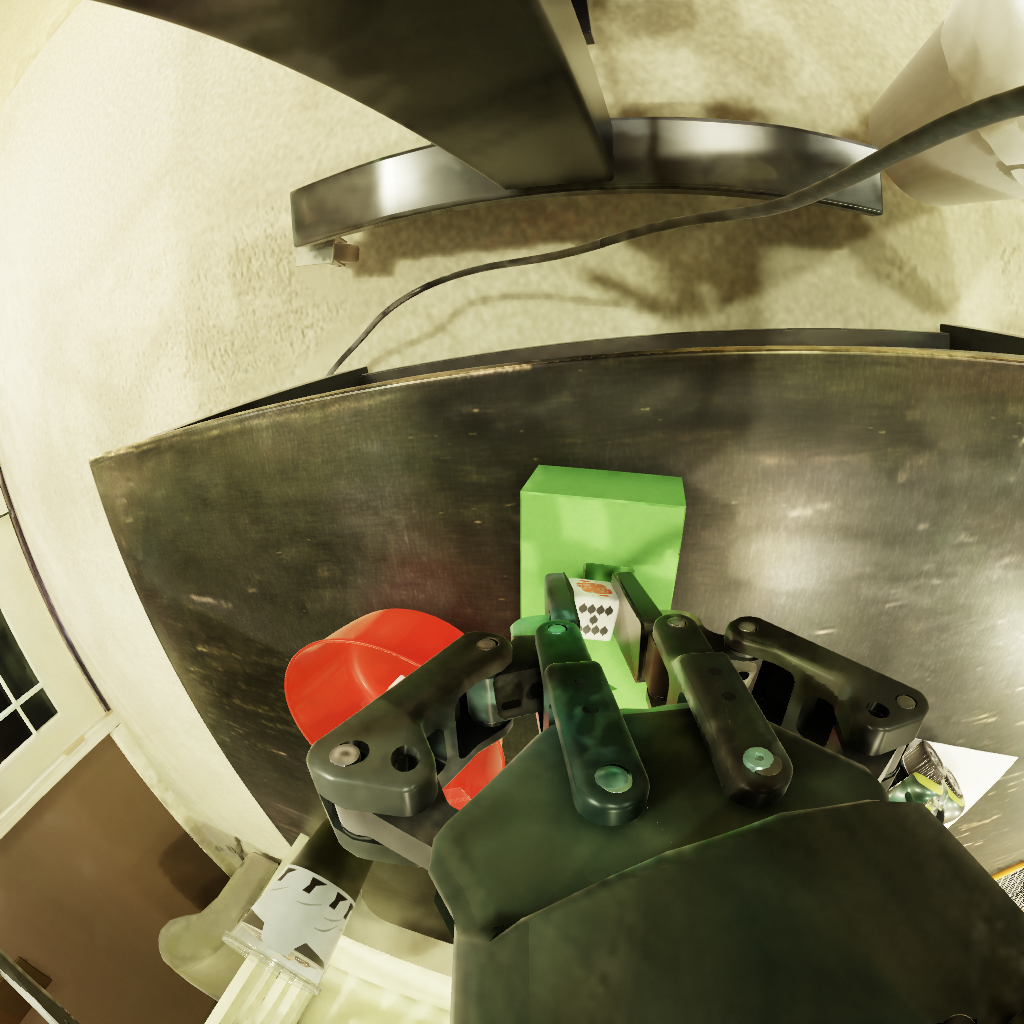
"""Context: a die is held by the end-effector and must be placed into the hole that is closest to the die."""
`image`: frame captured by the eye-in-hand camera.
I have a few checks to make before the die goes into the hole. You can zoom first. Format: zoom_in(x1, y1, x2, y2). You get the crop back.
zoom_in(500, 510, 680, 690)
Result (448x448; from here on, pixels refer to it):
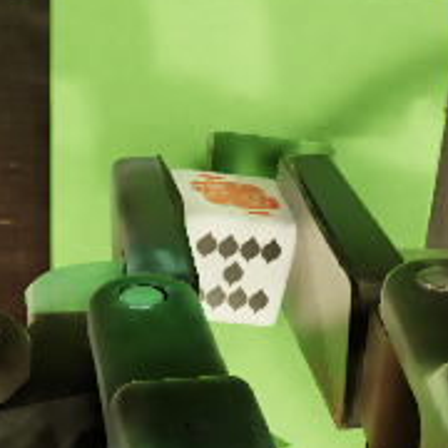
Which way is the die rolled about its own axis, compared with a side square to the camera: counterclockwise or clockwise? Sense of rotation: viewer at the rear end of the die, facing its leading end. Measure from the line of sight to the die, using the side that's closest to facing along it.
Clockwise
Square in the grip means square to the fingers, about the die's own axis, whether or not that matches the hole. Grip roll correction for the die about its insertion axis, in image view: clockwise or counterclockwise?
counterclockwise
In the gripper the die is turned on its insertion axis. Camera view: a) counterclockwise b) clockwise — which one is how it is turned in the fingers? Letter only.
b
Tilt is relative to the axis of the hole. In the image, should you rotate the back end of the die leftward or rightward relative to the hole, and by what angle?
Leftward, 15.6°
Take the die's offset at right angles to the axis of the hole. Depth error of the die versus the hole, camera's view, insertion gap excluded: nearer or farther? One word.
farther
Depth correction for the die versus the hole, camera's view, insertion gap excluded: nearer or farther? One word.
nearer
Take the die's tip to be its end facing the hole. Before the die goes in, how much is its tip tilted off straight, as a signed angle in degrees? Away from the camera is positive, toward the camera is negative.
+9.6°
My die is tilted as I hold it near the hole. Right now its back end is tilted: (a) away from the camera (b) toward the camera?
b
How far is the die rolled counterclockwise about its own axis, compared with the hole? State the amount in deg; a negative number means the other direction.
-7.9
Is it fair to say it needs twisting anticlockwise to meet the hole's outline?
Yes
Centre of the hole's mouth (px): [265, 192]
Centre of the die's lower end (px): [212, 221]
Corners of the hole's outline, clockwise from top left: [206, 129], [335, 143], [322, 251], [199, 236]
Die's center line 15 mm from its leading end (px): [230, 270]
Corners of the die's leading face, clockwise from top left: [168, 164], [277, 176], [254, 275], [147, 264]
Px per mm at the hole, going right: 6.9
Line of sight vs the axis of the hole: 31.7 degrees
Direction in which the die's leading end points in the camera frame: [-0.03, -0.27, 0.96]
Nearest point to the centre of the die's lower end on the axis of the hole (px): [262, 211]
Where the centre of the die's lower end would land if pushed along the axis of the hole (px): [217, 201]
